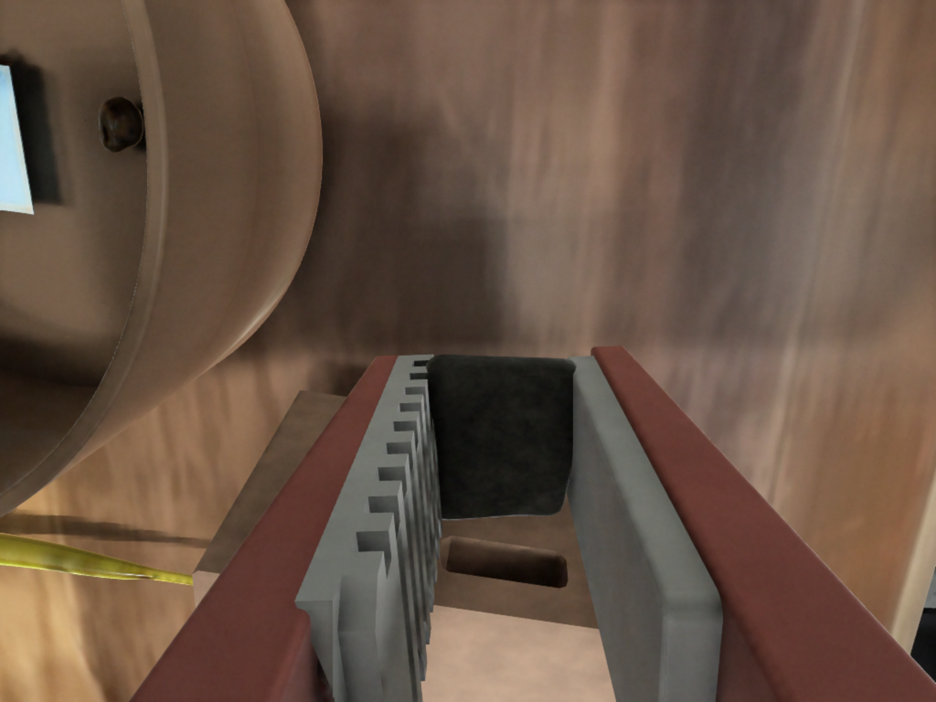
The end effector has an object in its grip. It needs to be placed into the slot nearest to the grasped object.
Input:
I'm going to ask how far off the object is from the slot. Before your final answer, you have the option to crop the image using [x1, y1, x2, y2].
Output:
[190, 242, 650, 702]
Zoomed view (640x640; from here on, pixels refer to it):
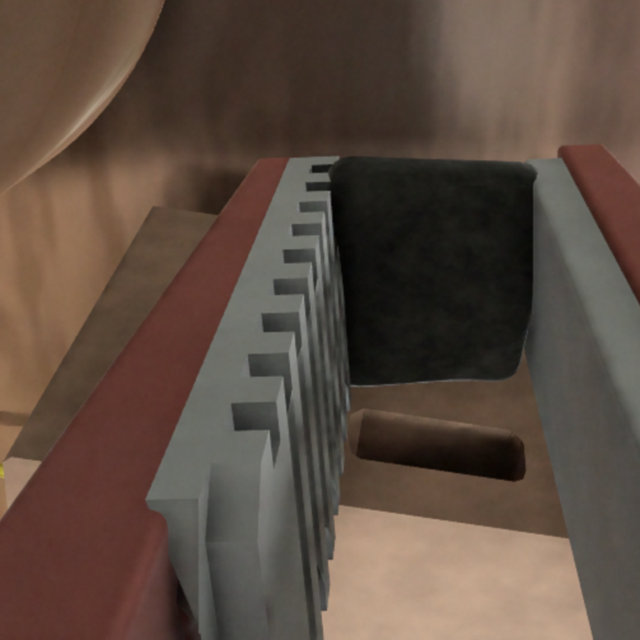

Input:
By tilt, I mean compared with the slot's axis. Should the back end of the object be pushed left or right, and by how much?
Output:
Right, 5.8°

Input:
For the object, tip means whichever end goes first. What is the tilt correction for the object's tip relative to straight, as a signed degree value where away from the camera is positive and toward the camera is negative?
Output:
-3.5°

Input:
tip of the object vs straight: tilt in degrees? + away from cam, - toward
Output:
+3.5°

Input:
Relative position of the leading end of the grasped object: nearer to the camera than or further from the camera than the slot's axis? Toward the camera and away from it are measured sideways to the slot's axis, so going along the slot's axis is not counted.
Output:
nearer

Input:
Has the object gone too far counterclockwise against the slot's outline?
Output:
Yes

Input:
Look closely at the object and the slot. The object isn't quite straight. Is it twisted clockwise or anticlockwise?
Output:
anticlockwise

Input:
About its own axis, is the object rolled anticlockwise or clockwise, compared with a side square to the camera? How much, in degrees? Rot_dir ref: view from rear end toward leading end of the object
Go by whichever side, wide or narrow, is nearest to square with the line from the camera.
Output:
anticlockwise, 5.0°
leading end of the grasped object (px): [427, 373]
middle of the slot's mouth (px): [436, 443]
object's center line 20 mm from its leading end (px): [439, 182]
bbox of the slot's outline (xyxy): [344, 406, 527, 483]
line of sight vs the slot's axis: 44.2°
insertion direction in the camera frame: [-0.13, 0.87, 0.47]

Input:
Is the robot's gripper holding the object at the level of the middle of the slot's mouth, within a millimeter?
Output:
no
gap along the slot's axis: 10.8 mm
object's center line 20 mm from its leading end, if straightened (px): [468, 179]
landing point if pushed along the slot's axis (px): [410, 460]
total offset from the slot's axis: 3.5 mm
